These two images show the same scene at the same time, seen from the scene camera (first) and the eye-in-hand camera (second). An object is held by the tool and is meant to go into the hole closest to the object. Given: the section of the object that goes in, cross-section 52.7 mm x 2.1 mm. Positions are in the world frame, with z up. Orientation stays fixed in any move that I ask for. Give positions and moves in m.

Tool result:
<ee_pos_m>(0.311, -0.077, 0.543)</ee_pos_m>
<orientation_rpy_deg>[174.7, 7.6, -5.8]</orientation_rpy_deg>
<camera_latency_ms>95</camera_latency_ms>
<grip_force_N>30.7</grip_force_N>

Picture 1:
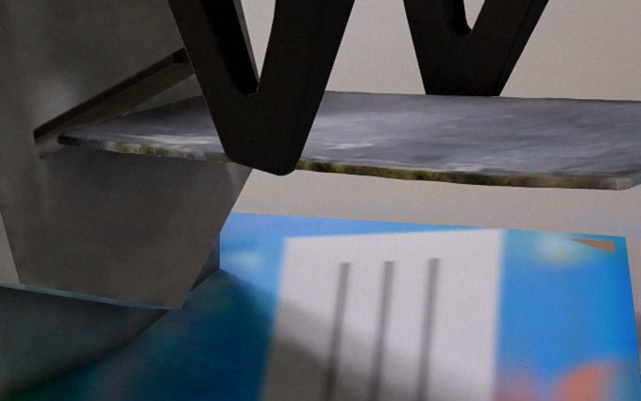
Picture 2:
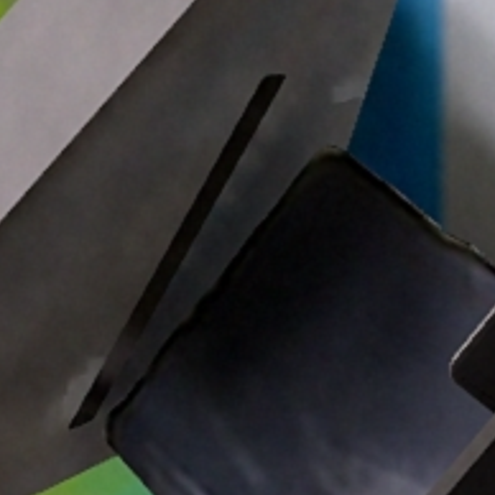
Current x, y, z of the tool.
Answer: (0.311, -0.077, 0.543)
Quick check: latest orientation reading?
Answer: [174.7, 7.6, -5.8]
